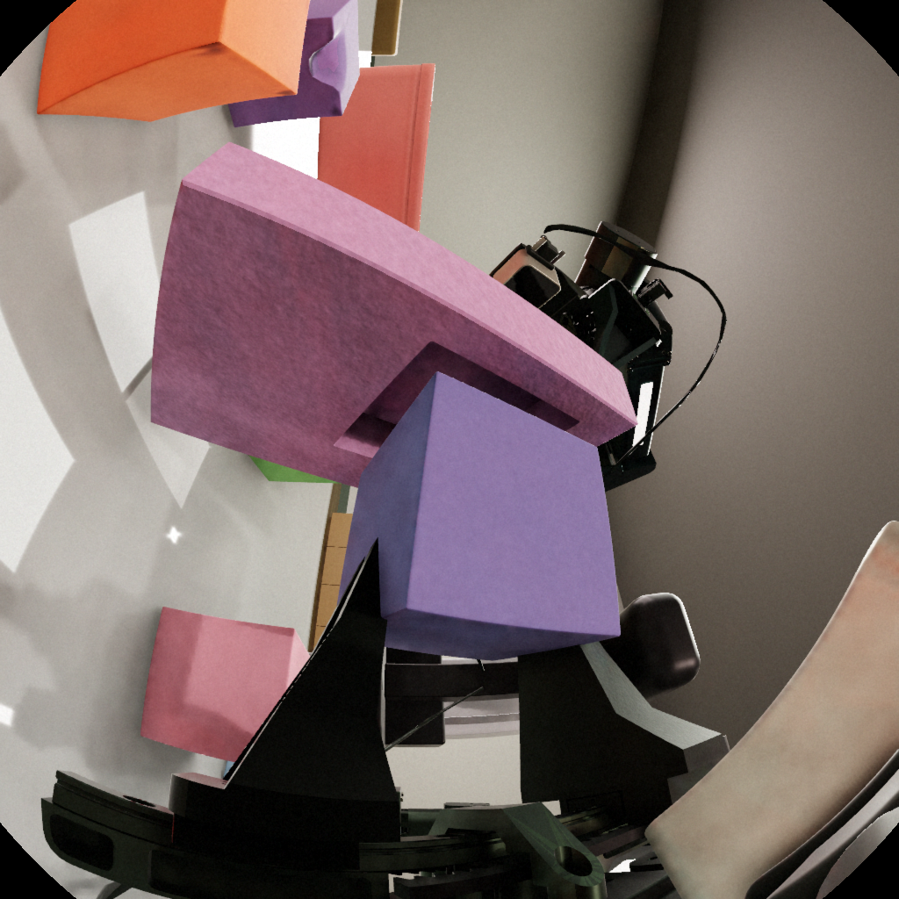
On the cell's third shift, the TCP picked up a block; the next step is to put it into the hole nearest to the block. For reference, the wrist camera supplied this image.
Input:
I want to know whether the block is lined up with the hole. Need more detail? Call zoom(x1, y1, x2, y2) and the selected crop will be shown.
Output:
zoom(250, 190, 790, 730)
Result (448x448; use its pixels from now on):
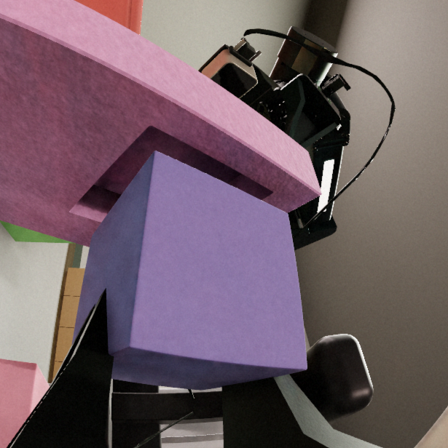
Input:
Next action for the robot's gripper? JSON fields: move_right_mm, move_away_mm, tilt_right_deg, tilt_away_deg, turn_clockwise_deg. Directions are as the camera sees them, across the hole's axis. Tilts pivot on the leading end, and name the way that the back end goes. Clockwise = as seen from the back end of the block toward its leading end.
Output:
{"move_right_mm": -6.3, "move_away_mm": 0.6, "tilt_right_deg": 4, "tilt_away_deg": 6, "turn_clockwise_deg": 8}
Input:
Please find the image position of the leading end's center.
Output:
(185, 225)
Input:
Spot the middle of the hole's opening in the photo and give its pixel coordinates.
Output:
(169, 202)
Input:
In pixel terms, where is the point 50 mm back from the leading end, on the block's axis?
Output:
(181, 349)
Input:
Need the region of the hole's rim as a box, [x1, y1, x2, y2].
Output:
[68, 124, 276, 247]
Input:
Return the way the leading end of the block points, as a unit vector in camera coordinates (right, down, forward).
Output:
[0.06, -0.81, 0.59]
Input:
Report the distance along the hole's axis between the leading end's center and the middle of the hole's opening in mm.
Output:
12 mm
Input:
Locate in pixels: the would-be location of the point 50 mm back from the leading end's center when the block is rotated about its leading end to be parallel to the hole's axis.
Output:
(191, 351)
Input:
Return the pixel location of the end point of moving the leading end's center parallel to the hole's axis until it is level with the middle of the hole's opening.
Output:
(184, 201)
